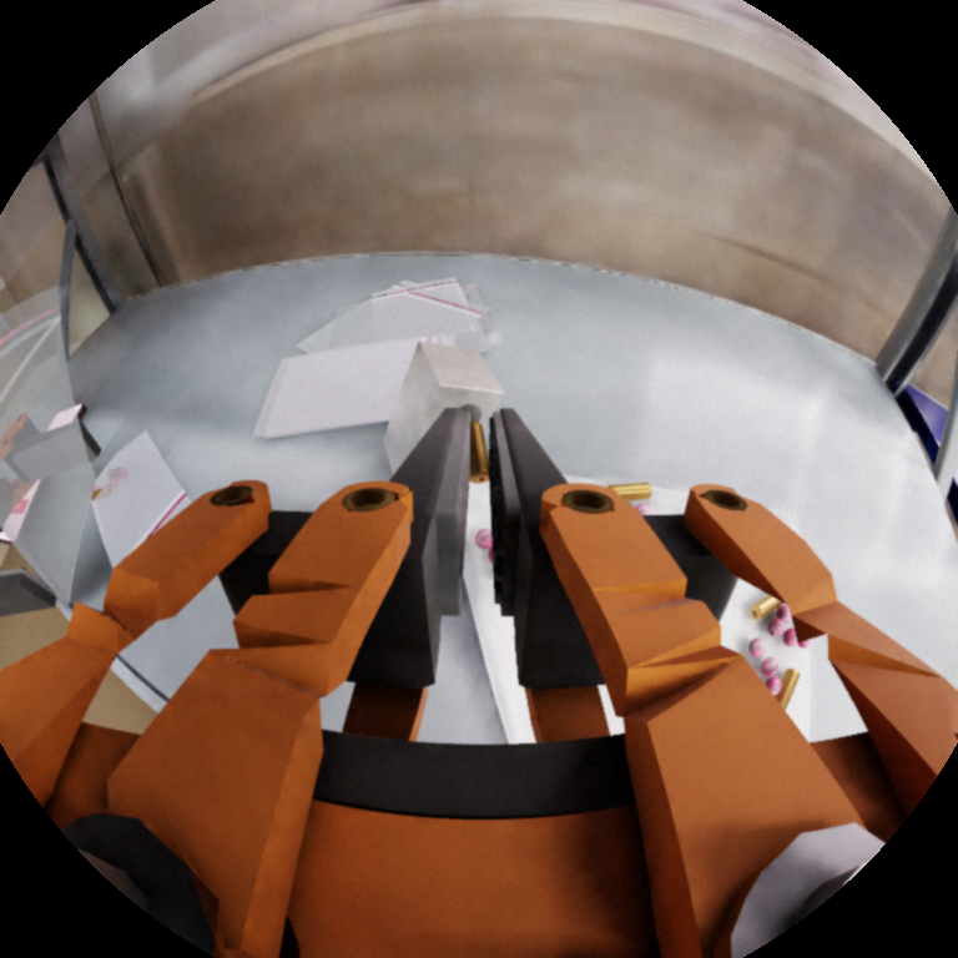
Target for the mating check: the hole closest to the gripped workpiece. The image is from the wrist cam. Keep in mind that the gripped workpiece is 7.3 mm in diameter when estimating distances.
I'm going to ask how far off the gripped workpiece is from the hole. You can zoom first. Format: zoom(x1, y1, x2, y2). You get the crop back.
zoom(390, 350, 530, 490)
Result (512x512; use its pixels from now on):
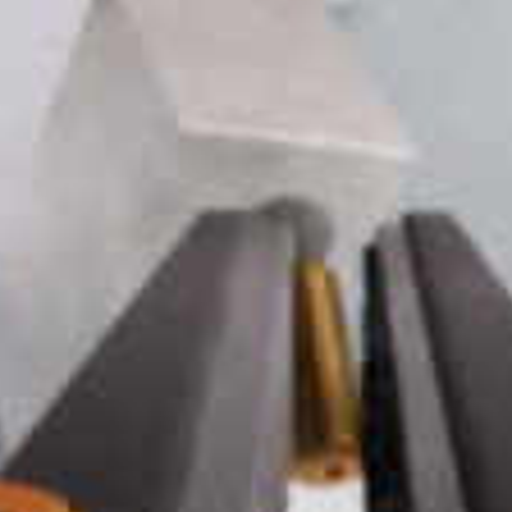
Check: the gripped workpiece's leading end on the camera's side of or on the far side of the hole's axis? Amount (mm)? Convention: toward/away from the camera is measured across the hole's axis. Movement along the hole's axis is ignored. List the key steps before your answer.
Leading end at (296, 279), hole at (271, 248)
Gap along the axis ≈ 9.5 mm
Pushed straight in, it lands at (261, 209)
Its miss has a component of 38.6 px towards the camera
Scale that way ≈ 7.05 px/mm
Offset = 38.6 / 7.05 = 5.5 mm
Answer: Camera's side, 5.5 mm
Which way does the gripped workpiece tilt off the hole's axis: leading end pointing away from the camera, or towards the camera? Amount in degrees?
Towards, 6°
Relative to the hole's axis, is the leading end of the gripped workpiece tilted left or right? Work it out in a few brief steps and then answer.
Leading end at (296, 279)
10 mm back along its center line: (312, 375)
If it were straight, that would be at (336, 360)
The difference has a component of 27.9 px left
At about 11.72 px/mm, that's 27.9 / 11.72 = 2.4 mm
Its tail end leans asin(2.4 / 10) = 14° that way, so its leading end points right
Answer: Right
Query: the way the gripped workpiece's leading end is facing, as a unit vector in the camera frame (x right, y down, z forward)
[-0.15, -0.89, 0.43]
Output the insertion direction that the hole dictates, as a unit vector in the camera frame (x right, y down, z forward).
[-0.35, -0.77, 0.53]
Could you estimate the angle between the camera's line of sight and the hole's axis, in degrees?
48°
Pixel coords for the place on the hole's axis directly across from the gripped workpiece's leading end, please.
(305, 317)
